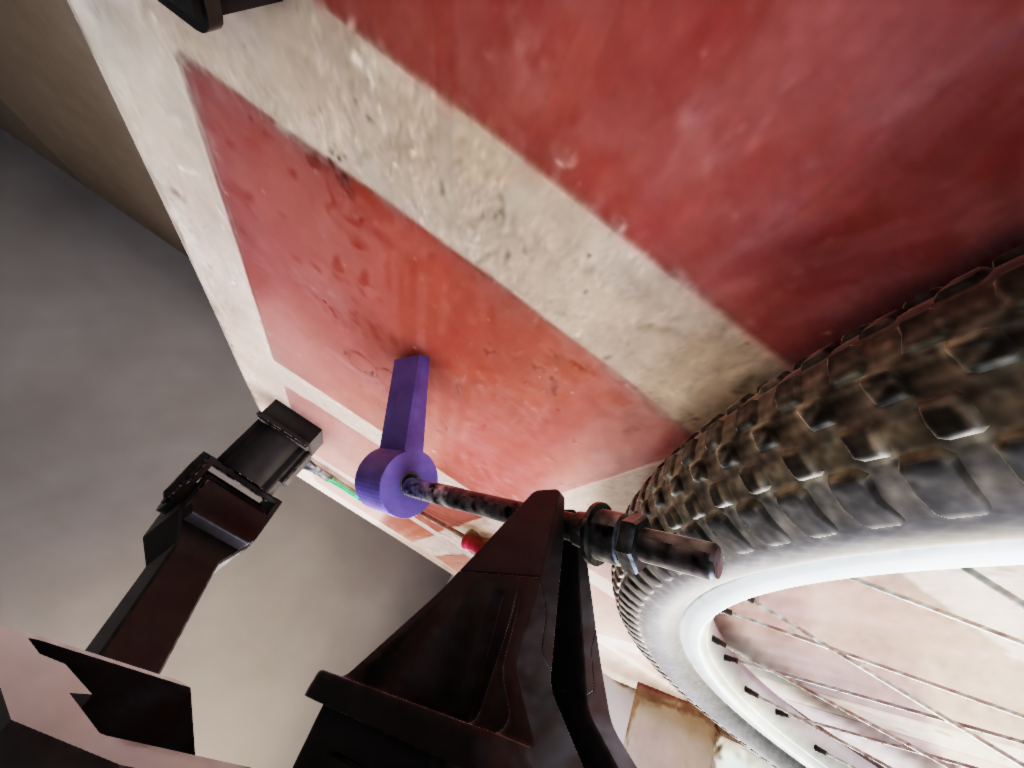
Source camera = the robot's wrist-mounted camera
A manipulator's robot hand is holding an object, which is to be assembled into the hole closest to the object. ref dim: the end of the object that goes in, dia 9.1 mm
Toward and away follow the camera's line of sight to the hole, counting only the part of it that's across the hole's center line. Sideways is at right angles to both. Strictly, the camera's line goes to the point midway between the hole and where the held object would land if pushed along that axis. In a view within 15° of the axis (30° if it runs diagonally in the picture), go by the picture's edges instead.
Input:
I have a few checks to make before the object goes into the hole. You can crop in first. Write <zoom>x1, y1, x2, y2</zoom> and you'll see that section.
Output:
<zoom>380, 430, 480, 530</zoom>
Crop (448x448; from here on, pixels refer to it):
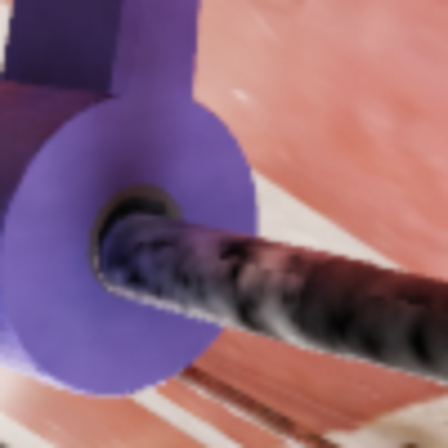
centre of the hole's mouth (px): (137, 240)
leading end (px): (127, 253)
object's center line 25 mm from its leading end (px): (259, 285)
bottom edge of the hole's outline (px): (123, 287)
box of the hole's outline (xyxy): [97, 195, 175, 287]
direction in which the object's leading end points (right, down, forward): [-0.73, 0.05, 0.69]
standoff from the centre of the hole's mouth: 1 mm
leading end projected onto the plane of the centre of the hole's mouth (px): (122, 251)
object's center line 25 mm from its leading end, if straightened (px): (260, 284)
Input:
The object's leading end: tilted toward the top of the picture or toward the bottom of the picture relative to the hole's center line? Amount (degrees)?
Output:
0°
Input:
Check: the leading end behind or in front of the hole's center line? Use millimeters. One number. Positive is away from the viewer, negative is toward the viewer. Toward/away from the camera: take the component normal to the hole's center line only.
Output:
-2
